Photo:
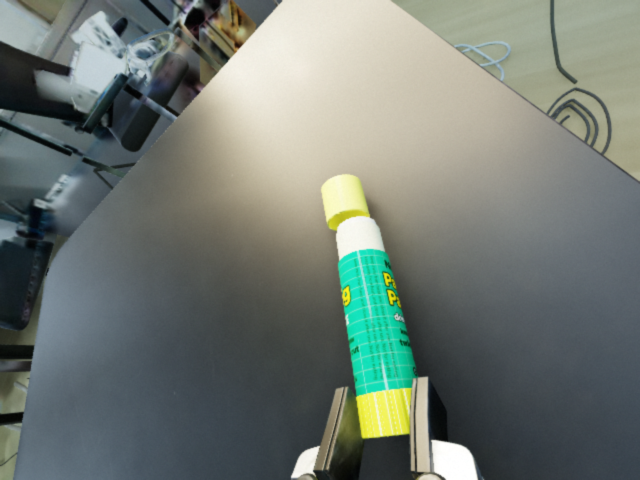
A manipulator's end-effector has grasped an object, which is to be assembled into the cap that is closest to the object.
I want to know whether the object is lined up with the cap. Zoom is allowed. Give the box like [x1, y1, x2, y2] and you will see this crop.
[210, 110, 490, 390]
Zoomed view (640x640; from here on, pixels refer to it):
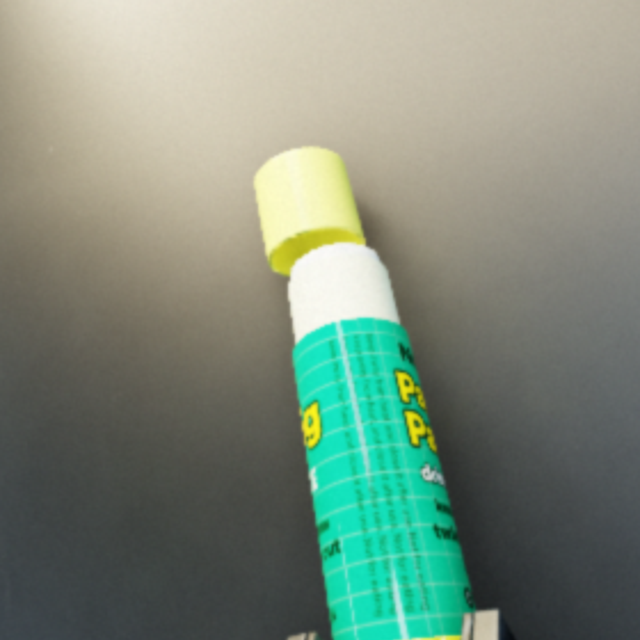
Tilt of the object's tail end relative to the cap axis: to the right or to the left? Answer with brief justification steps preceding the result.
Leading end at (335, 269)
50 mm back along its center line: (368, 442)
If it were straight, that would be at (375, 448)
The difference has a component of 6.1 px to the left
At about 4.22 px/mm, that's 6.1 / 4.22 = 1.4 mm
Its tail end leans asin(1.4 / 50) = 2° that way, so its leading end points to the right
Answer: Left
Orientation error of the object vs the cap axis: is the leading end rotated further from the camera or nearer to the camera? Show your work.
If it were straight, the object would be seen about 63° from end-on
It's seen about 56° from end-on
Its tail end leans 63 - 56 = 7° nearer to the camera, so its leading end points further from the camera
Answer: Further
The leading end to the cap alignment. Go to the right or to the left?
Left
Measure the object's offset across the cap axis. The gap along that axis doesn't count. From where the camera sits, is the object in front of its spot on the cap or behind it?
in front
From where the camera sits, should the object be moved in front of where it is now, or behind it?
behind
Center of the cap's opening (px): (316, 253)
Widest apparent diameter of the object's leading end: 91 px
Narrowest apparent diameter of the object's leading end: 50 px
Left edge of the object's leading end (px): (290, 278)
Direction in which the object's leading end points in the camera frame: [-0.09, -0.84, 0.54]
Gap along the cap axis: 15.3 mm
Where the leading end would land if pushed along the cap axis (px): (324, 222)
